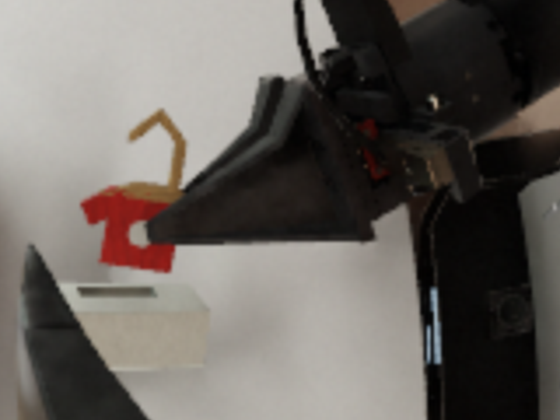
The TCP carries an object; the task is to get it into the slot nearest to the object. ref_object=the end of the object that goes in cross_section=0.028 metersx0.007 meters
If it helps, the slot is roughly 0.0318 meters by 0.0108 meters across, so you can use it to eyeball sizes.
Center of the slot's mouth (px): x=117, y=291
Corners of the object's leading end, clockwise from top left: x=100, y=258, x=169, y=268, x=170, y=273, x=99, y=263
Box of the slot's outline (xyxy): [76, 286, 158, 296]
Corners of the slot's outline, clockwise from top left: x=76, y=286, x=152, y=287, x=158, y=296, x=79, y=296
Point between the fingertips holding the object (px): x=151, y=227
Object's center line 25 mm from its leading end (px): x=146, y=204
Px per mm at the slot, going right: 2.5
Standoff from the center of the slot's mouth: 13.8 mm
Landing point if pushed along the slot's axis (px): x=131, y=298
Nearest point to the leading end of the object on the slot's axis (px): x=120, y=259
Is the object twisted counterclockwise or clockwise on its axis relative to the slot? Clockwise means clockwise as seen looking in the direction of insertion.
Clockwise
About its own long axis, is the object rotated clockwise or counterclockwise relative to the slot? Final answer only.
Clockwise
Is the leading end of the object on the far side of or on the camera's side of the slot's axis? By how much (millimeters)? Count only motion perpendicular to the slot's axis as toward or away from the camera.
Can't tell exactly from this view: probably between 9.0 mm to the camera's side and 8.0 mm to the far side. A closer look or another angle would help.
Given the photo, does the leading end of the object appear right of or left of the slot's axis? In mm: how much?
6.0 mm right
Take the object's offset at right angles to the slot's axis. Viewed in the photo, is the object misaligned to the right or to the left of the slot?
Right
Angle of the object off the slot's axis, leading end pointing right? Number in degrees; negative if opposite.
-5
